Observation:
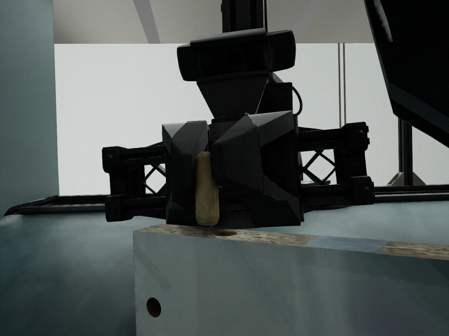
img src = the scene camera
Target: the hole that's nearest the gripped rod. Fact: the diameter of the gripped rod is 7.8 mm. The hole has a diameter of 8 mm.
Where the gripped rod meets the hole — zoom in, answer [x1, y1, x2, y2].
[140, 140, 260, 260]
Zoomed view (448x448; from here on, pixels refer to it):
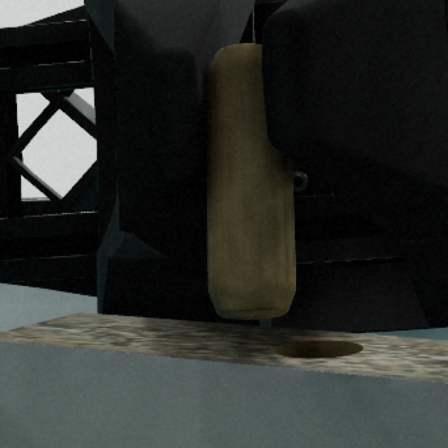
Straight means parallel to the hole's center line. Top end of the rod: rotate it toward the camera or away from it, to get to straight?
Toward
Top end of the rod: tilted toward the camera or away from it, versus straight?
Away
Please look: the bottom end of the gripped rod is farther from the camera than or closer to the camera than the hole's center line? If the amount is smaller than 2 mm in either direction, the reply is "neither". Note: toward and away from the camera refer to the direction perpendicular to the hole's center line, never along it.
Closer
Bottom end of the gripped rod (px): [252, 315]
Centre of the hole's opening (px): [318, 350]
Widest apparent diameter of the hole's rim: 90 px
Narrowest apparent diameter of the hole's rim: 19 px
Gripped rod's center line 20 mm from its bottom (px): [248, 100]
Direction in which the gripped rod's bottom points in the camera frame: [0.04, 0.94, -0.33]
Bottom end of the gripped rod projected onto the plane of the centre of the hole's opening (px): [253, 358]
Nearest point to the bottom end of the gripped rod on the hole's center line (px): [317, 308]
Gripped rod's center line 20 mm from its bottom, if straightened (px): [247, 87]
